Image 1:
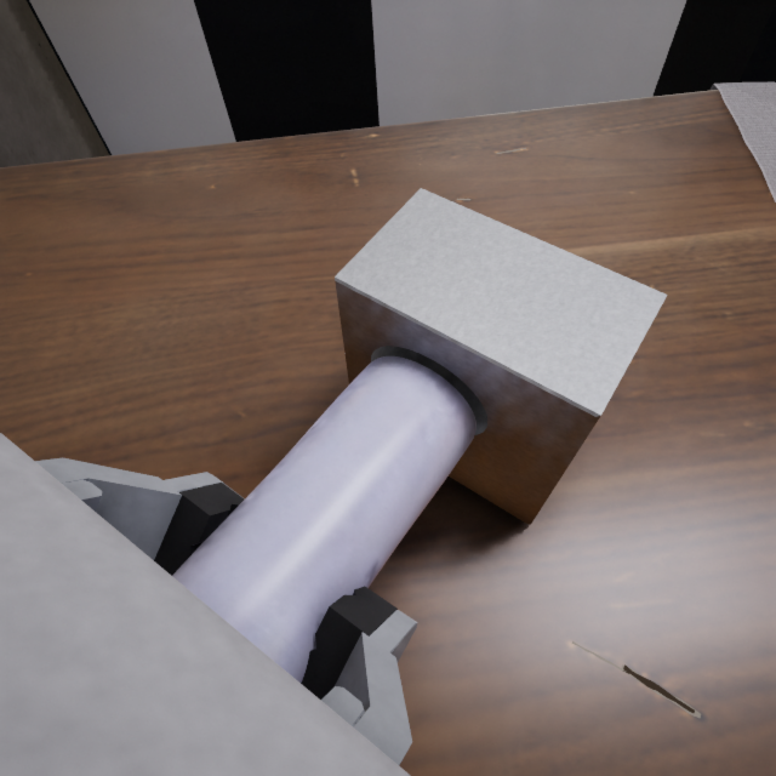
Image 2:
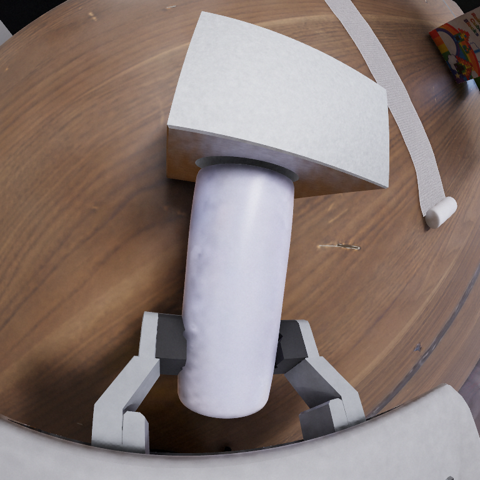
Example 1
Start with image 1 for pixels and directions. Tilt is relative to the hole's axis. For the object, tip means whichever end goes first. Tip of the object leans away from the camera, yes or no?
Yes
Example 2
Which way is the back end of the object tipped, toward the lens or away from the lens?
Toward the lens
